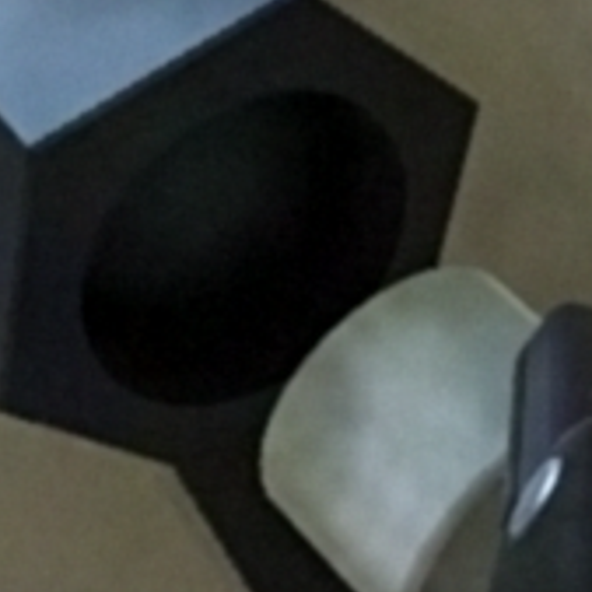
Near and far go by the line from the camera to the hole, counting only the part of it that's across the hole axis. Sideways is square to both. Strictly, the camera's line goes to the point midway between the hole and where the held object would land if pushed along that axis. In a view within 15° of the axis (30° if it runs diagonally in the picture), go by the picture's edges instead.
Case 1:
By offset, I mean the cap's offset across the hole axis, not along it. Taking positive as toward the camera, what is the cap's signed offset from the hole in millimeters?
-13 mm

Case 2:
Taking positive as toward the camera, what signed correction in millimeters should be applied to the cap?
+13 mm

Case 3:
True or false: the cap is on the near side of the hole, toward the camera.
False

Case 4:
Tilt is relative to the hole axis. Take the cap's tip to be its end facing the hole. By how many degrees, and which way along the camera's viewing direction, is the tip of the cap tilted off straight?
8° toward the camera

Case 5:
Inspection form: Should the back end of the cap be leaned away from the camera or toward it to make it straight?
The back end should be leaned 8° toward the camera.

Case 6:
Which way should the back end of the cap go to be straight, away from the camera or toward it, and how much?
Toward the camera, 8 degrees.
